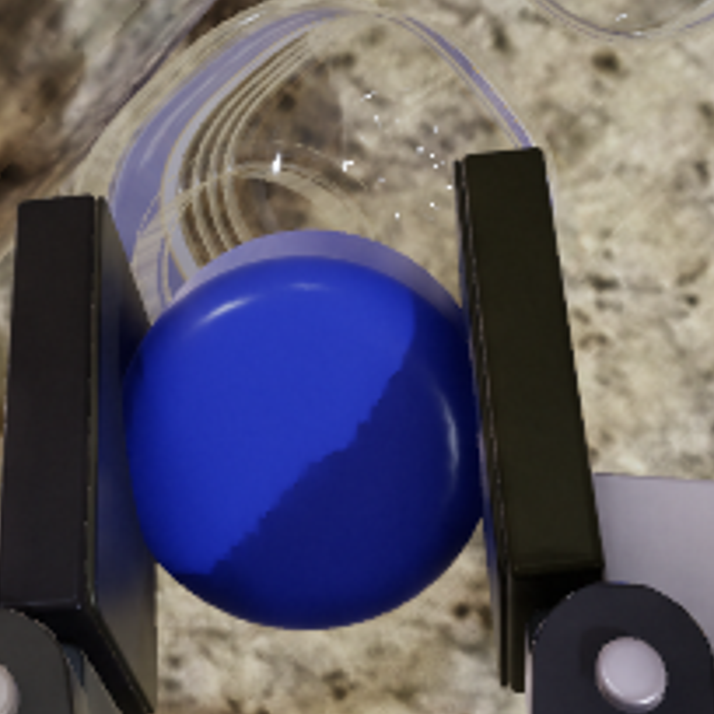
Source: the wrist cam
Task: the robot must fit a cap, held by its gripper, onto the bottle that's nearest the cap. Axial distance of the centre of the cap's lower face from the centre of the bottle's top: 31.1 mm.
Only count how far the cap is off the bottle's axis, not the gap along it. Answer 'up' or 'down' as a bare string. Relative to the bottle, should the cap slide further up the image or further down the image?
up
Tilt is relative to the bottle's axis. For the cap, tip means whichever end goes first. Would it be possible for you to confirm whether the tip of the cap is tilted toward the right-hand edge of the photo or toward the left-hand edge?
It is tilted toward the left-hand edge.
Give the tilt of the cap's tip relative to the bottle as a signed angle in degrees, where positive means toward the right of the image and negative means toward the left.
-6°
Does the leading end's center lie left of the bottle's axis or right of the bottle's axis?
right
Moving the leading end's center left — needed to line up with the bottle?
yes
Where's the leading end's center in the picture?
(313, 404)
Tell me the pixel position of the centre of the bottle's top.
(241, 294)
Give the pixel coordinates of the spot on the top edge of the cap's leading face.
(313, 229)
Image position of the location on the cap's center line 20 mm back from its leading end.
(300, 459)
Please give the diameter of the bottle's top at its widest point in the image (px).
236 px
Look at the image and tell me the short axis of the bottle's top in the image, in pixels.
225 px
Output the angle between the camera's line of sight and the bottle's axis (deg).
14 degrees
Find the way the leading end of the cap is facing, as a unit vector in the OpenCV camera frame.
[0.05, -0.20, 0.98]
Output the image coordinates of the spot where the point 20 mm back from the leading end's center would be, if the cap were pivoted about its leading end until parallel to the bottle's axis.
(275, 457)
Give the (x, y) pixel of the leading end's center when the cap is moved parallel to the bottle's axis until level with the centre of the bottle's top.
(356, 344)
